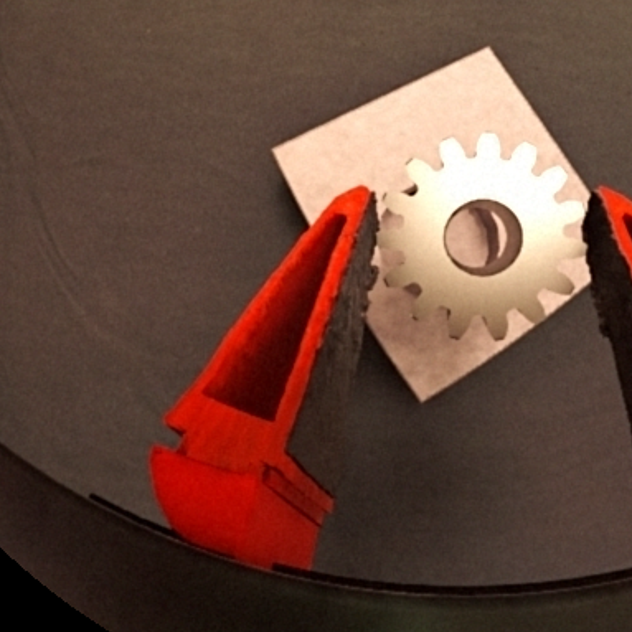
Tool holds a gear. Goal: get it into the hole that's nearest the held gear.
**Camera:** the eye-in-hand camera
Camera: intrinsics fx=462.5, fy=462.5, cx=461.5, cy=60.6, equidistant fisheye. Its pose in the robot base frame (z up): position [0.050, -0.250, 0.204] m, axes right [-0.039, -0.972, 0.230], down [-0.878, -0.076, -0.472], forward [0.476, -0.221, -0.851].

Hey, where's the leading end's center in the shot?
x=475, y=237

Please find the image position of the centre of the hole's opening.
x=440, y=239

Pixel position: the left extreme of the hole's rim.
x=376, y=236

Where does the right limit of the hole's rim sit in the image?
x=500, y=241

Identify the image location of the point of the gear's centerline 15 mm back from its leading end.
x=479, y=237

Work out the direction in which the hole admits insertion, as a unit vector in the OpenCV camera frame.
[-0.23, 0.47, 0.85]

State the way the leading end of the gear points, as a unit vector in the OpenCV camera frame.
[-0.03, 0.37, 0.93]

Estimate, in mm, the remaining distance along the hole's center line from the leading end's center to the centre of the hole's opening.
Can't tell exactly when looking along the axis: probably 40 to 58 mm. A side view would help.

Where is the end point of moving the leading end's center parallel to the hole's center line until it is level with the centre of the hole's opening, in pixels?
x=436, y=255

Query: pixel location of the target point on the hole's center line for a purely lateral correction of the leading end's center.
x=480, y=215

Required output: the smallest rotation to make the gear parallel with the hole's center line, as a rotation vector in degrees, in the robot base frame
[12, 7, 0]

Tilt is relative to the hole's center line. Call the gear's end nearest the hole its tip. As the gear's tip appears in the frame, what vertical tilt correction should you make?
Tip tilted down

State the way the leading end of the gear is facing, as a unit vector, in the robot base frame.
[0.12, -0.20, -0.97]

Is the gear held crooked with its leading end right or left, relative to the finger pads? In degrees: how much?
1° left

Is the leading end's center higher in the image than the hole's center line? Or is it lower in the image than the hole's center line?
lower

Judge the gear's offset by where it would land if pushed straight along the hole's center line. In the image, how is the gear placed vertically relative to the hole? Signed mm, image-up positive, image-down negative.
-6 mm

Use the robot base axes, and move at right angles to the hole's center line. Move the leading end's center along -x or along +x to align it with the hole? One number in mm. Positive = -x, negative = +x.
-6

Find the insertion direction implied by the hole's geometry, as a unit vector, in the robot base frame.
[0.00, 0.00, -1.00]

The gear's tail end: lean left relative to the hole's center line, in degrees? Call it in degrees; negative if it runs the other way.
11

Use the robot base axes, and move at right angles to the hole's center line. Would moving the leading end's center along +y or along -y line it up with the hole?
-y
